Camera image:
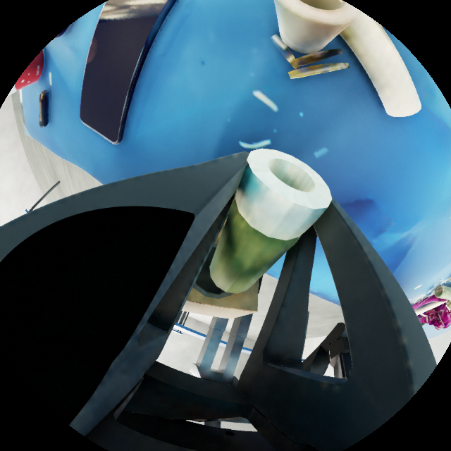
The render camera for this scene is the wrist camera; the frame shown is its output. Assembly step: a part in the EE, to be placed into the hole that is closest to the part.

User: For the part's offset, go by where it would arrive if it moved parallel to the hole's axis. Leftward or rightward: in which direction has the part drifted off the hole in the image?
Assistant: Rightward
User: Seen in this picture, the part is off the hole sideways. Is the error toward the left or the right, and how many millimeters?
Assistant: Toward the right, 9.3 mm
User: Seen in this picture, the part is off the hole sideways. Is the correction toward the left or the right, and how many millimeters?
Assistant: Toward the left, 9.3 mm
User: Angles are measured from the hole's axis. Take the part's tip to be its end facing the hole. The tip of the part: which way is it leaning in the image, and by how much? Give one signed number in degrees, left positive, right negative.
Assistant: -7°
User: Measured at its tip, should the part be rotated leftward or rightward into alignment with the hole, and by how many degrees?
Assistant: Leftward, 7°
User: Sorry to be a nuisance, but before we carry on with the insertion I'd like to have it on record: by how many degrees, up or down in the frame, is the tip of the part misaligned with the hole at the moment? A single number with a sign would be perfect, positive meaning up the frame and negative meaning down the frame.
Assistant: -3°
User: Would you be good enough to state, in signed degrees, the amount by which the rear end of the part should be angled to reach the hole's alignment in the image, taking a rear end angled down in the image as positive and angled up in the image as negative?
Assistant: +3°
